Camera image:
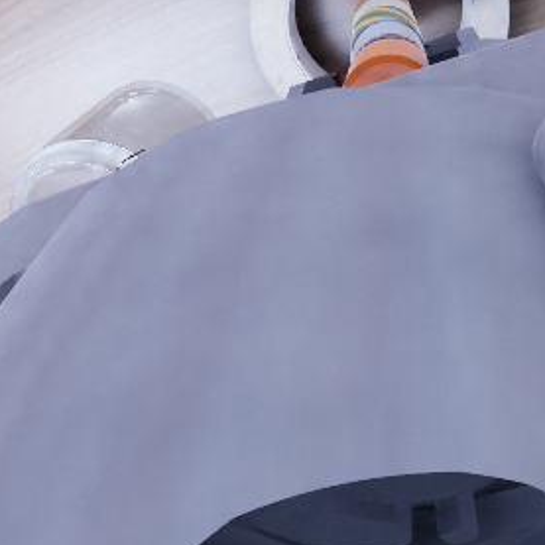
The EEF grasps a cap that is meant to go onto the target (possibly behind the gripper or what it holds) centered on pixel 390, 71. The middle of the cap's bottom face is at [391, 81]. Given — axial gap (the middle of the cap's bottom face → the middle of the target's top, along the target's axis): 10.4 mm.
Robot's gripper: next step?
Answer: Tilt the cap's back end 3° right and 4° away from the camera, pivoting on its leading end. Then push it straight on.

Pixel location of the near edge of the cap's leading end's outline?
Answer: [386, 38]

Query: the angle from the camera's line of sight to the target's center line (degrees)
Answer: 17°

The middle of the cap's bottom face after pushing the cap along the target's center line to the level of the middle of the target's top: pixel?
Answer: [390, 71]
